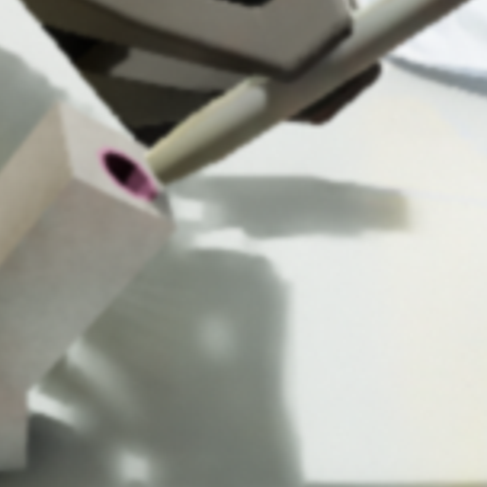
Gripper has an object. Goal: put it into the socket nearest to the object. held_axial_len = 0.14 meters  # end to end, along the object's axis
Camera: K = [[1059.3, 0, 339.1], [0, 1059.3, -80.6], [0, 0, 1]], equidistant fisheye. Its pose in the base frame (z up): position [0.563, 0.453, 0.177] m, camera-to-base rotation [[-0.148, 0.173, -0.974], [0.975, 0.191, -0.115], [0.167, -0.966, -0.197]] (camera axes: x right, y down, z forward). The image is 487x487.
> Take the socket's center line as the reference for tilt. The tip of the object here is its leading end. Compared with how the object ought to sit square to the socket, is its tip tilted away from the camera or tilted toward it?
Toward it
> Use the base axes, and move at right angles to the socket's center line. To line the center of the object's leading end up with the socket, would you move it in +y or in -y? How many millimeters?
-y, 2.7 mm
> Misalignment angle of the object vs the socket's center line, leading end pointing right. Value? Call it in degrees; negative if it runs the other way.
-16.7
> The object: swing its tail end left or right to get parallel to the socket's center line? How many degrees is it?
Left, 16.7°
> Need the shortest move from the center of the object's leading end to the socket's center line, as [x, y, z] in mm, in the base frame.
[-0.5, -2.7, 1.5]
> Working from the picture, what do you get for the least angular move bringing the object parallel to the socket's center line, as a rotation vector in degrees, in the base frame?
[17, 10, -4]
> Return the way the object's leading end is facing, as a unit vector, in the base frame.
[0.29, -0.71, -0.64]
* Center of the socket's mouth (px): [127, 173]
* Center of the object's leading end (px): [155, 169]
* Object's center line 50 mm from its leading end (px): [407, 8]
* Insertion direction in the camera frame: [-0.64, 0.76, 0.12]
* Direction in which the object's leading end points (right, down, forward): [-0.84, 0.54, -0.08]
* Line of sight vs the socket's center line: 65.4°
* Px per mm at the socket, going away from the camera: 2.4
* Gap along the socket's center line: 4.1 mm
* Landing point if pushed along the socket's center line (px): [140, 186]
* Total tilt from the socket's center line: 20.2°
